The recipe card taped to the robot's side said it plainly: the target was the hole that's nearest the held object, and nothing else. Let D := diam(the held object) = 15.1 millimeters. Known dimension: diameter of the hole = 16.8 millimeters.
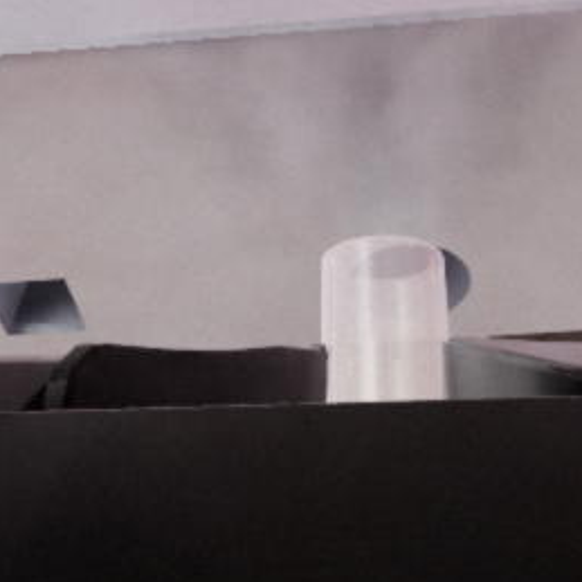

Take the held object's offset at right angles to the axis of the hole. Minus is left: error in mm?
-3.3 mm

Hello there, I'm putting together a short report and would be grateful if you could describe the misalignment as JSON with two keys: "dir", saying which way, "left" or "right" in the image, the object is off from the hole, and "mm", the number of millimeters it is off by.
{"dir": "left", "mm": 3.3}

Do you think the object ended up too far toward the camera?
Yes

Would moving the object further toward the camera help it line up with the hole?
No

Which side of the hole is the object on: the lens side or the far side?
the lens side

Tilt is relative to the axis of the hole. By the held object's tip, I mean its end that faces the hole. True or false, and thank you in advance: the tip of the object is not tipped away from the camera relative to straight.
True

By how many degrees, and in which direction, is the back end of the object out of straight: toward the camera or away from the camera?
15.8°, away from the camera
